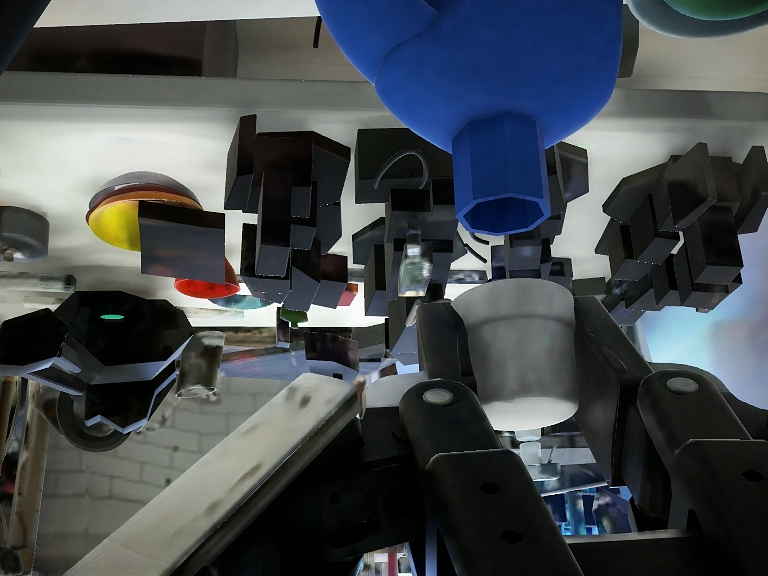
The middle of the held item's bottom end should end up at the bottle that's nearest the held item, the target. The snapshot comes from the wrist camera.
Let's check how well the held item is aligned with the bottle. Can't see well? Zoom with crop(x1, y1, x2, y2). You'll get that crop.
crop(280, 110, 680, 510)
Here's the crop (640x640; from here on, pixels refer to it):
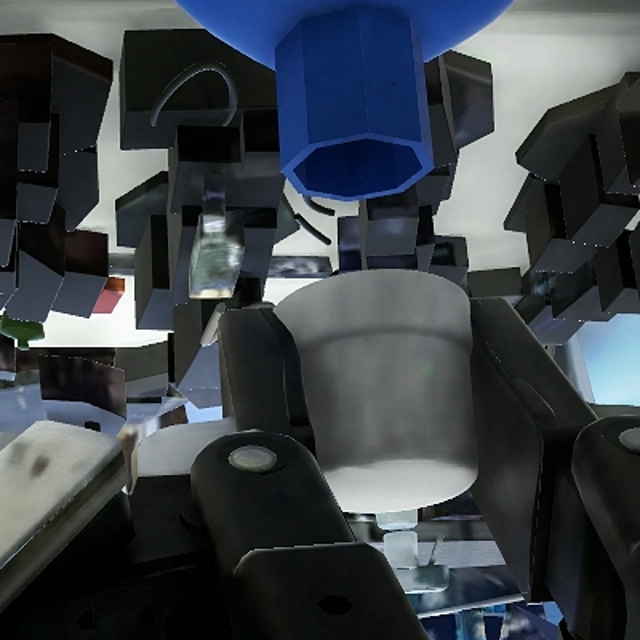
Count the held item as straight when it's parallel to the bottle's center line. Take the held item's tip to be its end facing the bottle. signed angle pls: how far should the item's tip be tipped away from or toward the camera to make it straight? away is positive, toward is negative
-5.1°
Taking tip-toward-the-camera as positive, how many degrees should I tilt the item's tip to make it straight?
5.1 degrees
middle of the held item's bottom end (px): (367, 314)
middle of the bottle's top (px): (357, 168)
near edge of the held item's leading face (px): (363, 269)
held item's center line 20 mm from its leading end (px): (385, 464)
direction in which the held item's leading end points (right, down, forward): [-0.04, -0.89, 0.46]
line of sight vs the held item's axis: 64.8°
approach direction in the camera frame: [-0.02, -0.93, 0.37]
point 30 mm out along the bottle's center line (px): (374, 385)
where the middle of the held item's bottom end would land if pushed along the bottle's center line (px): (356, 168)
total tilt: 5.5°
